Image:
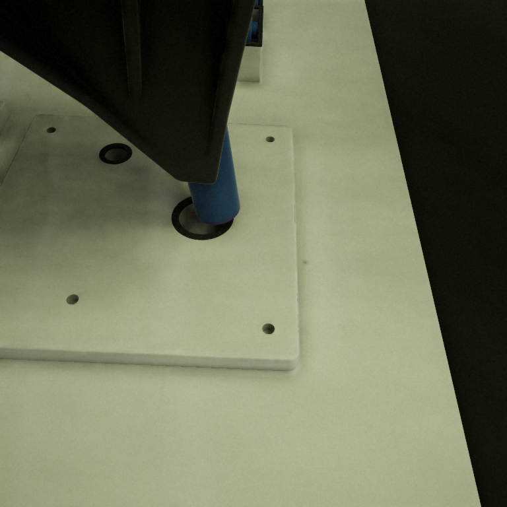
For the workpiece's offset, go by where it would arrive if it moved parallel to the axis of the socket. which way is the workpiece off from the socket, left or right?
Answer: right
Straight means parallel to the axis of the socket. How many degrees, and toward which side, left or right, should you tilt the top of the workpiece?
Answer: 8 degrees, right
